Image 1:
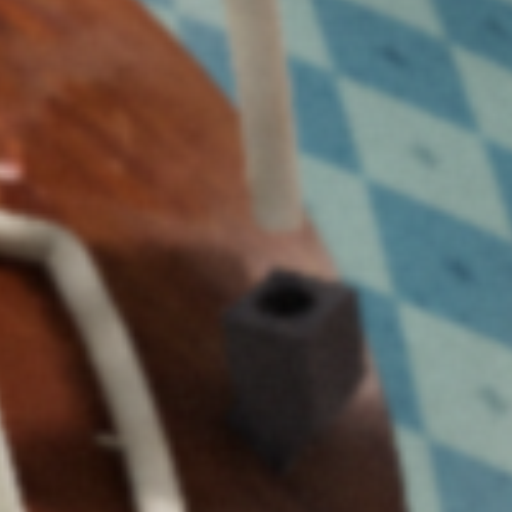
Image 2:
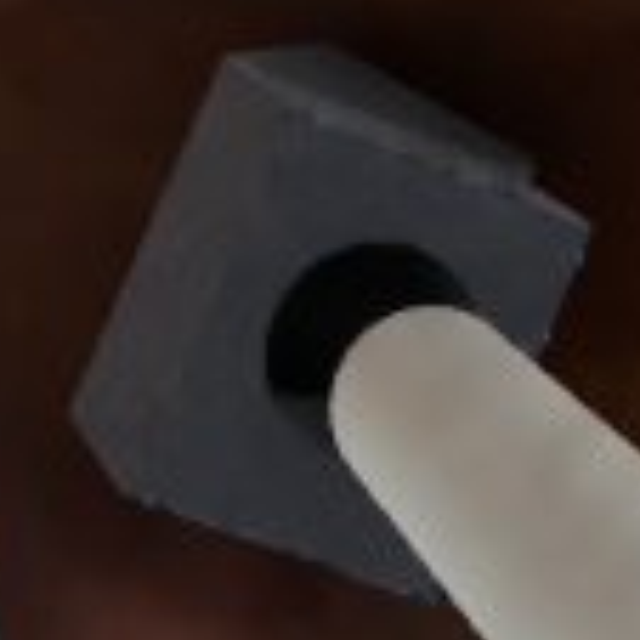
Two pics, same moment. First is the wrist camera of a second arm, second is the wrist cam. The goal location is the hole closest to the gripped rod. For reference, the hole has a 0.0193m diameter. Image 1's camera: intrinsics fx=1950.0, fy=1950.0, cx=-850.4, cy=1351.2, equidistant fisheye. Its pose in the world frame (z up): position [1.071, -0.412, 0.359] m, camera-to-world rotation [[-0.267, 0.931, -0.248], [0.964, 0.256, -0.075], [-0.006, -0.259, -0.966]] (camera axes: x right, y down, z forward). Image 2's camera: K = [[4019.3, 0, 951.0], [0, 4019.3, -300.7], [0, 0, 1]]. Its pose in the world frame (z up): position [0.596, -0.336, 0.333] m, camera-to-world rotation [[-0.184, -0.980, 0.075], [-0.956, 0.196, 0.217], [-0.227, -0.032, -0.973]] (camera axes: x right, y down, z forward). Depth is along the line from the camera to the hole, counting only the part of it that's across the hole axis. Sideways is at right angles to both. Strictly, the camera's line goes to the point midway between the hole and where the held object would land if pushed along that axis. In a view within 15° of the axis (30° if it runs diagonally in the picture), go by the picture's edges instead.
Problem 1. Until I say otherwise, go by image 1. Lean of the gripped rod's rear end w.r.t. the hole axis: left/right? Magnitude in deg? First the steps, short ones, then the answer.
Leading end at (278, 219)
50 mm back along its center line: (260, 72)
If it were straight, that would be at (249, 68)
The difference has a component of 10.5 px right
At about 3.4 px/mm, that's 10.5 / 3.4 = 3.1 mm
Its rear end leans asin(3.1 / 50) = 4° that way, so its leading end points left
Answer: 4° right
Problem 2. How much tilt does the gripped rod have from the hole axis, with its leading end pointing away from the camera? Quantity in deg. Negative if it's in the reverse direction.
4
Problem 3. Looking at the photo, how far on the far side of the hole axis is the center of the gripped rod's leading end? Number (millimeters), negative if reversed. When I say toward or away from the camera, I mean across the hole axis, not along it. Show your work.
Image 1: leading end at (278, 219), hole at (286, 302)
Image 2: leading end at (427, 403), hole at (373, 350)
Let g be the gap along the axis, d the offset away from image 1's camera, and s the offset to the right in image 1
s ≈ 1.9 mm
In image 1 it looks 25.2 mm out along the axis: 0.87 g + 0.49 d = 25.2
In image 2 it looks 6.1 mm out along the axis: 0.3 g + 0.78 d - 0.54 s = 6.1
Solving: g = 30.4 mm, d = -2.6 mm
Answer: -2.6
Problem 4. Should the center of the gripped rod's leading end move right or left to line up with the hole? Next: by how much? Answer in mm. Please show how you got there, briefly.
Leading end at (278, 219), hole at (286, 302)
Gap along the axis ≈ 30.3 mm
Pushed straight in, it lands at (292, 305)
Its miss has a component of 5.9 px right
Scale that way ≈ 3.14 px/mm
Offset = 5.9 / 3.14 = 1.9 mm
Answer: 1.9 mm left
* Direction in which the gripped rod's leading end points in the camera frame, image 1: [0.44, 0.46, 0.77]
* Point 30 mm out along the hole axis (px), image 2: (454, 428)
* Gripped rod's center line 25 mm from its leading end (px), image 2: (481, 458)
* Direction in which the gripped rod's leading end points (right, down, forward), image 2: [-0.28, 0.00, 0.96]
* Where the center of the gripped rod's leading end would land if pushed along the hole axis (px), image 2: (347, 325)
